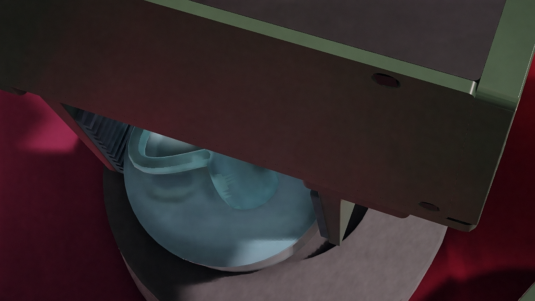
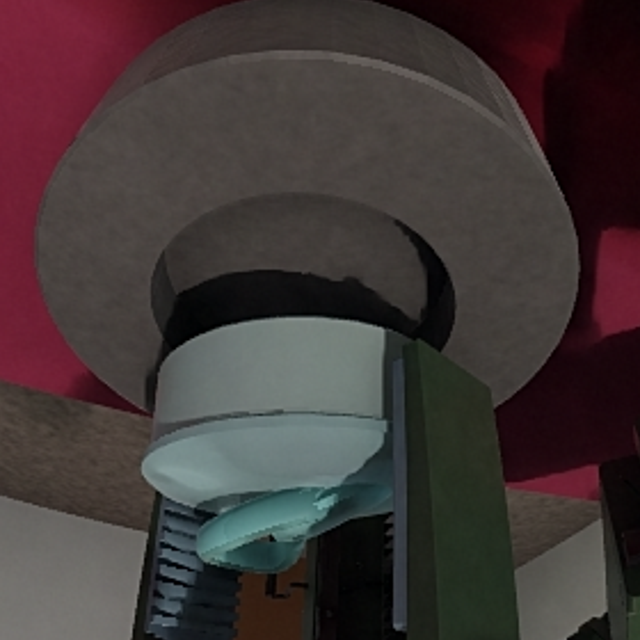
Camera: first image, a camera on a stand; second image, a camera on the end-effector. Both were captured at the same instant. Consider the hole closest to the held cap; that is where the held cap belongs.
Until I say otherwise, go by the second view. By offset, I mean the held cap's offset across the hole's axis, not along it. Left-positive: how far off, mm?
-1.0 mm

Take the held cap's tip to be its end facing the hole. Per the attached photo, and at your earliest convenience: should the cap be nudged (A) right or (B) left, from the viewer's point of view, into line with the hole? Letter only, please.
B

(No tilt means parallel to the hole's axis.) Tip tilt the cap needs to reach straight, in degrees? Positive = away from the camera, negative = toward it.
+11.3°

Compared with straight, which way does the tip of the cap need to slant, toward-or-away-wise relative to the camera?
Away from the camera

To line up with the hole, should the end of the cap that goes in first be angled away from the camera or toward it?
away

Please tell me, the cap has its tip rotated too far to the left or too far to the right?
Too far to the left.

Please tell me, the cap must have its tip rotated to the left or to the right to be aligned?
To the right.

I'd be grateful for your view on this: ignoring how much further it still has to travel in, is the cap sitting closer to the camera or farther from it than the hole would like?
farther
